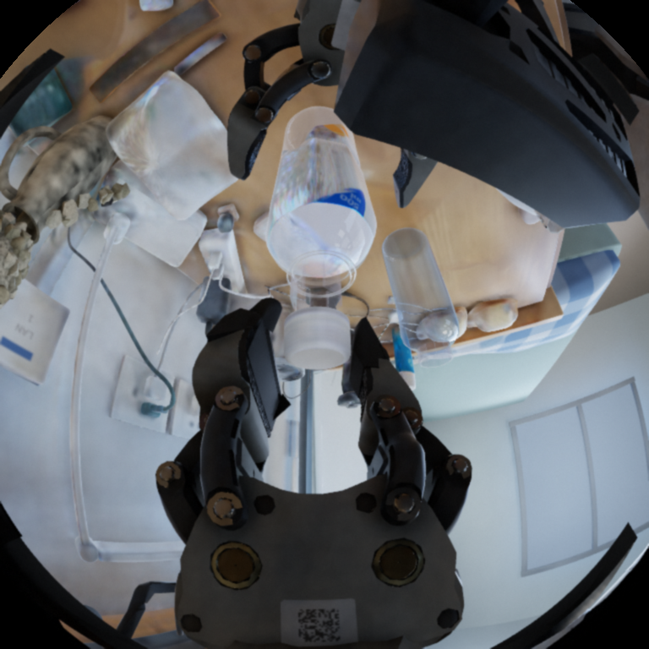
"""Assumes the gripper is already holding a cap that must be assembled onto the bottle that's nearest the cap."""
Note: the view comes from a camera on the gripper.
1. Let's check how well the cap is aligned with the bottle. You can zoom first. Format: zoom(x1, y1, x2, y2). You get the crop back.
zoom(270, 250, 380, 360)
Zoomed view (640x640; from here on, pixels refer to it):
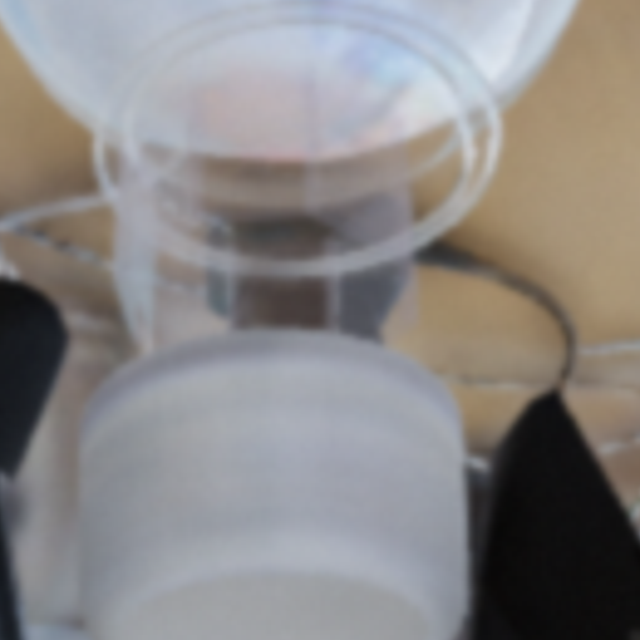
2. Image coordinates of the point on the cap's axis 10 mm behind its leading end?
[272, 545]
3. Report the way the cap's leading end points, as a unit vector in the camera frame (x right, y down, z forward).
[-0.03, -0.87, 0.49]
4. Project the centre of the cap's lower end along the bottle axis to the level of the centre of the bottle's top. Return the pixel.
[270, 351]
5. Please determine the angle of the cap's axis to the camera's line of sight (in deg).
60.6
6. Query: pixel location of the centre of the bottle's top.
[268, 300]
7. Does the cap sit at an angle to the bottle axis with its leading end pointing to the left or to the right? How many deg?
0.2° left
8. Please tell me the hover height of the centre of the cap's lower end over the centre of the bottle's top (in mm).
7
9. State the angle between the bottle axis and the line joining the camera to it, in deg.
54.5
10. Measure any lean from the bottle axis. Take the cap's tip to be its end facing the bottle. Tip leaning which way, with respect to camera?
Toward the camera.
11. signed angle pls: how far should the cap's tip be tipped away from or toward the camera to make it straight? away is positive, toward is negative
+1.5°
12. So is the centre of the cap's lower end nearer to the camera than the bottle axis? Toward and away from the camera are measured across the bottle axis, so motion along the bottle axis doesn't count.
no
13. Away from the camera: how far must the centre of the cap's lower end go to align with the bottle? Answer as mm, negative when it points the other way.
-7
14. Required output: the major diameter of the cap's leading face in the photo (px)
382
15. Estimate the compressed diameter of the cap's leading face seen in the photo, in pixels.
188
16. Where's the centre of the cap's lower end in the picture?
[271, 430]
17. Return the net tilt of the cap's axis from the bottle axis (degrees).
1.5
